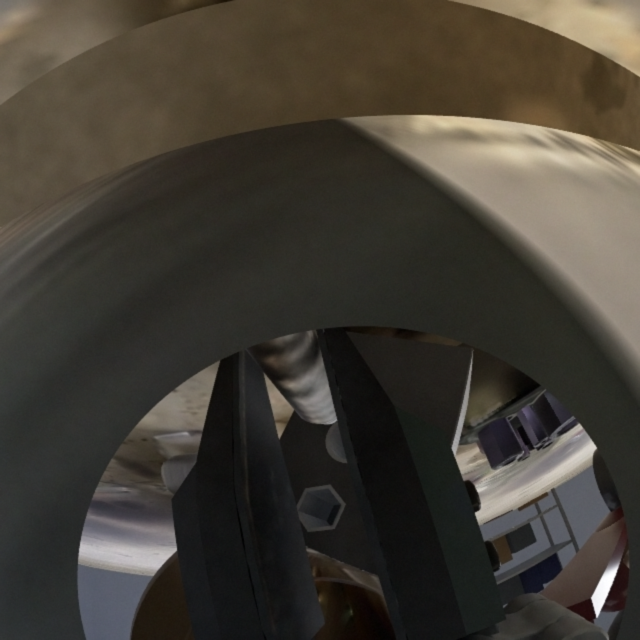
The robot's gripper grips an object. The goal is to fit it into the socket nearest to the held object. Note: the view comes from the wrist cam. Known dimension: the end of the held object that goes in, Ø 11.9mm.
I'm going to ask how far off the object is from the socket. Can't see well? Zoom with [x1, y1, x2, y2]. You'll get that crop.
[230, 310, 440, 520]
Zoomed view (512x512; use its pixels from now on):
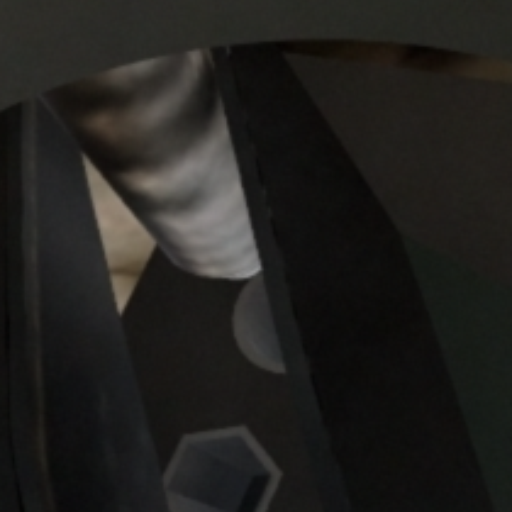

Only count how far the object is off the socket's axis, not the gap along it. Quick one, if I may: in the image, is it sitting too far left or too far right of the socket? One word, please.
right

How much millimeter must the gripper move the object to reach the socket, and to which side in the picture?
1.0 mm to the left

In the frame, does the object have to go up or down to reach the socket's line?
It has to go up in the frame.

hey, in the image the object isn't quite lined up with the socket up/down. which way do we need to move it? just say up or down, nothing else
up

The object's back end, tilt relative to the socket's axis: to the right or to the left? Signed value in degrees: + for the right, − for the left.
1
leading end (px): [243, 255]
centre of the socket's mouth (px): [292, 314]
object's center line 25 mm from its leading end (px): [152, 116]
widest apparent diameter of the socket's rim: 106 px
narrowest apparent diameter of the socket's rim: 94 px
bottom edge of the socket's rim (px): [295, 363]
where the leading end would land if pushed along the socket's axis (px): [301, 331]
